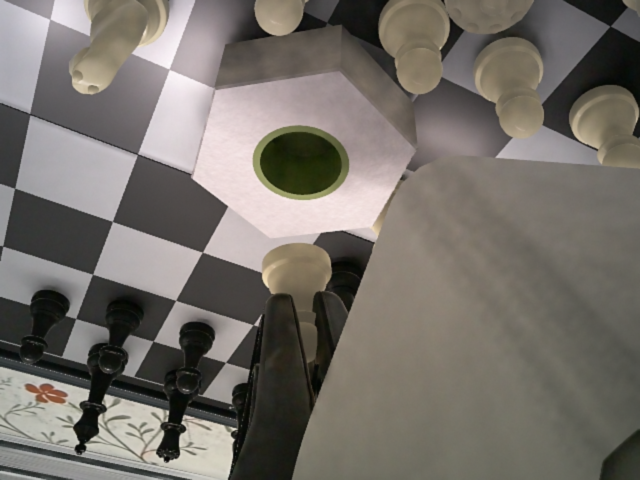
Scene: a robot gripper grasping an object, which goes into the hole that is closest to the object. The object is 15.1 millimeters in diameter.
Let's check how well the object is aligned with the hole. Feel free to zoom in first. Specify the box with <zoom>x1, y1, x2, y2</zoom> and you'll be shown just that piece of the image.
<zoom>130, 80, 460, 410</zoom>
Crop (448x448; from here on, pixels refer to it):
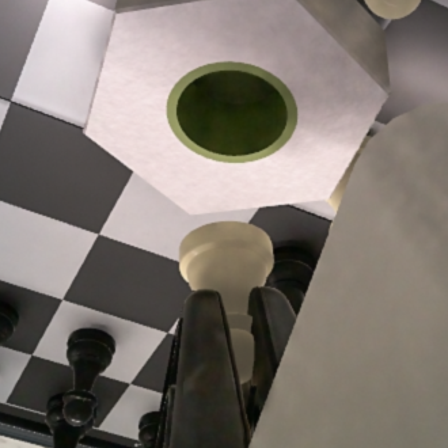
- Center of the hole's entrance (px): (231, 114)
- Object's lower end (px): (225, 247)
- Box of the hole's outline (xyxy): [176, 70, 287, 155]
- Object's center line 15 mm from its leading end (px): (231, 328)
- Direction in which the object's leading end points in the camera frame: [-0.08, -0.80, 0.60]
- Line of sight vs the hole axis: 40°
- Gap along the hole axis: 20 mm
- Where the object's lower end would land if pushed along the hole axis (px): (232, 161)
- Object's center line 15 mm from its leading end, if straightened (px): (219, 322)

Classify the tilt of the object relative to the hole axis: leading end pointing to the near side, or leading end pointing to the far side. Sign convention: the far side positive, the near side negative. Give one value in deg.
-6

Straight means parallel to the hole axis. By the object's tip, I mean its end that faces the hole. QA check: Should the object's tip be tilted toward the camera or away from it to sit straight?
The tip should be tilted 6° away from the camera.

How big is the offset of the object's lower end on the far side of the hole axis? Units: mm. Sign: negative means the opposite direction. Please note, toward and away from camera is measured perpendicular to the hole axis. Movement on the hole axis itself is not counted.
11

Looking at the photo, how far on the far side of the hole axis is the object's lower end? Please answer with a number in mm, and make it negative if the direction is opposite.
11

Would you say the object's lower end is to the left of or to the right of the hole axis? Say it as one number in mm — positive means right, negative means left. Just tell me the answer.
1

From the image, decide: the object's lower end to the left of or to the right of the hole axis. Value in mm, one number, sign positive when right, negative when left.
1
